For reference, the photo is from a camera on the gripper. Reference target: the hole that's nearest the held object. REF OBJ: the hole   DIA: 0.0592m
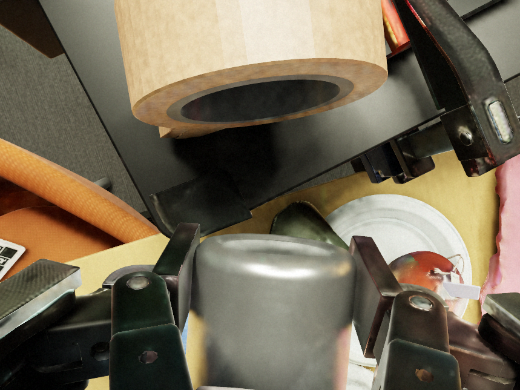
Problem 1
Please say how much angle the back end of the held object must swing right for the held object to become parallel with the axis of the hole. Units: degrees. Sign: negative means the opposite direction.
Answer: 12

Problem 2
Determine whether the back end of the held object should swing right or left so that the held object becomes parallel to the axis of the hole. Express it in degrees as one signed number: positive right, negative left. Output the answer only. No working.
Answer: 12

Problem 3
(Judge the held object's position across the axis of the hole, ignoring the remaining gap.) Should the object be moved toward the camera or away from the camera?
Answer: away from the camera

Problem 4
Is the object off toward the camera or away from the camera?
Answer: toward the camera
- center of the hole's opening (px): [260, 104]
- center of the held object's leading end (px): [276, 242]
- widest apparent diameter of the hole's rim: 161 px
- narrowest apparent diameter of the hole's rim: 36 px
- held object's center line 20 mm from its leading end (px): [271, 301]
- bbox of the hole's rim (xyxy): [180, 79, 339, 122]
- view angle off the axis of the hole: 78 degrees
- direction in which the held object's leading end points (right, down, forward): [0.08, -0.99, -0.13]
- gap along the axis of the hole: 49 mm
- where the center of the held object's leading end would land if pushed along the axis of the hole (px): [255, 88]
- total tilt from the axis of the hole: 12 degrees
